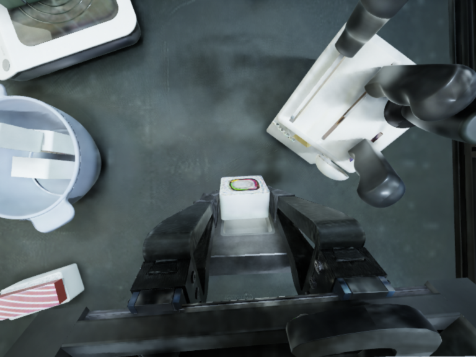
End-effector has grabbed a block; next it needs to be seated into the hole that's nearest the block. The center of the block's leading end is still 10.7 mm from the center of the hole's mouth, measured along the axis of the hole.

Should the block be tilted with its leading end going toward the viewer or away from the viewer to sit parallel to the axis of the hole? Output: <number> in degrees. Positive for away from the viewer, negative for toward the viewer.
1.4
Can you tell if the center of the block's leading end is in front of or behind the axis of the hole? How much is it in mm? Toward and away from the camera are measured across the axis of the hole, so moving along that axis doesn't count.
behind, 1.6 mm
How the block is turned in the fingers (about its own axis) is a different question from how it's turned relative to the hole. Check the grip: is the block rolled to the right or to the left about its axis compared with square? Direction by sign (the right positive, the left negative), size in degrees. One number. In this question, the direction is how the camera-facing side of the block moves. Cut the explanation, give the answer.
0.7
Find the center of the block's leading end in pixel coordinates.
(243, 206)
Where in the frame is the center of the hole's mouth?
(246, 217)
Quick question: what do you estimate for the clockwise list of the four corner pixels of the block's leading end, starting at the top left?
(222, 197), (260, 195), (269, 218), (221, 221)
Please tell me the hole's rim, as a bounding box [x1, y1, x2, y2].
[223, 204, 273, 234]
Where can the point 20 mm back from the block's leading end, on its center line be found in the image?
(243, 185)
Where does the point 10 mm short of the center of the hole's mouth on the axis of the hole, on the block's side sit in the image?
(246, 208)
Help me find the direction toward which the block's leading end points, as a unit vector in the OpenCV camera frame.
[0.02, 0.92, 0.39]
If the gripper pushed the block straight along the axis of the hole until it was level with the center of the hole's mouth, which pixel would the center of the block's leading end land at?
(243, 216)
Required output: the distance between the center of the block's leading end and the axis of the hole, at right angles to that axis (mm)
3.1 mm
